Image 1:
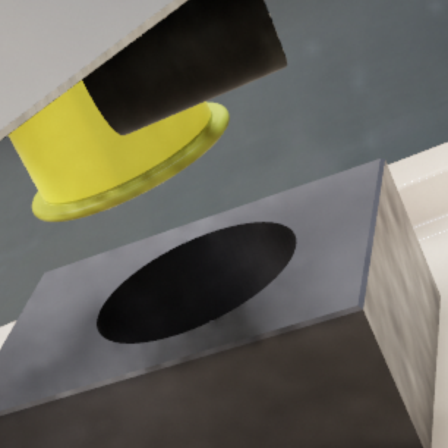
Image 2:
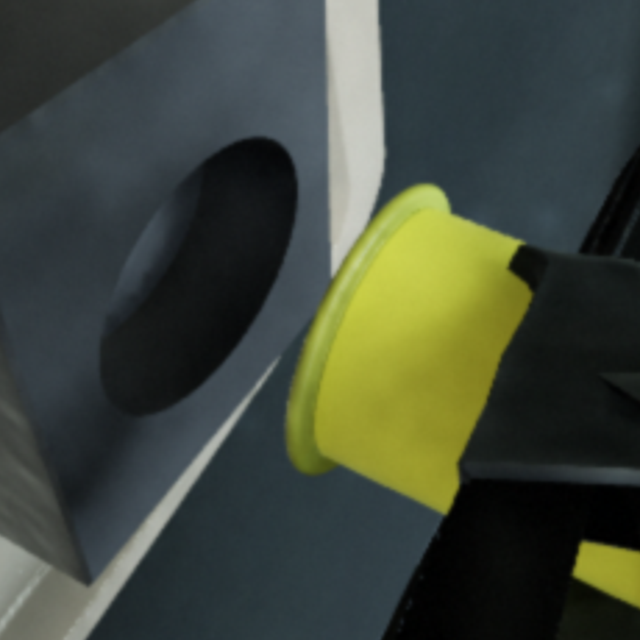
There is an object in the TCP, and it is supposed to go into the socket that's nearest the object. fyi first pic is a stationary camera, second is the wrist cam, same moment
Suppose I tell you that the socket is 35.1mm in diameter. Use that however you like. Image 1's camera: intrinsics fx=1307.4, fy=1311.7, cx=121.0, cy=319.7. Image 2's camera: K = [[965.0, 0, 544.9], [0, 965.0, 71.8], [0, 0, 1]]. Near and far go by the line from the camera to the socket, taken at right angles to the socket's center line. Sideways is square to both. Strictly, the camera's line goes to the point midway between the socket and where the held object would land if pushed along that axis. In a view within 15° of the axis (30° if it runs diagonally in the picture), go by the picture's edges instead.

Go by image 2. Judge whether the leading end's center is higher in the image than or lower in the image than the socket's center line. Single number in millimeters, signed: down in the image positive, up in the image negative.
-2.6

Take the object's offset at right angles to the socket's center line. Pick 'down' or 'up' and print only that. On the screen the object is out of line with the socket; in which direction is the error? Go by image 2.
up

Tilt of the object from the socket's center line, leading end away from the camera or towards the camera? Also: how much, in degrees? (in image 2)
1 degree away

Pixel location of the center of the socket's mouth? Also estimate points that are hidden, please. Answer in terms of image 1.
(194, 280)

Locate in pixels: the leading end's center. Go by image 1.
(131, 165)

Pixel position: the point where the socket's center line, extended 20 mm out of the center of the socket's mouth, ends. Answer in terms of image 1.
(142, 172)

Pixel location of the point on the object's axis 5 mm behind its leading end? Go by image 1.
(117, 137)

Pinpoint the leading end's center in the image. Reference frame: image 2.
(371, 322)

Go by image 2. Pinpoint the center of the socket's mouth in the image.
(211, 274)

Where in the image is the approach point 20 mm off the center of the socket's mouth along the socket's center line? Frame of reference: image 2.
(354, 340)

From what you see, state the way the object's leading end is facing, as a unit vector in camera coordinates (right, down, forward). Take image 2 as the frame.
[-0.91, -0.31, 0.26]

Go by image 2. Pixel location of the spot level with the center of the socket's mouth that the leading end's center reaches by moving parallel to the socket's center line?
(220, 253)

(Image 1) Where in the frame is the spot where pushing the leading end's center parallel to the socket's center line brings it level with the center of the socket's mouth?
(186, 277)

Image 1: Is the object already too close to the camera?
No

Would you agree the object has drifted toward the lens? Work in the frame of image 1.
No
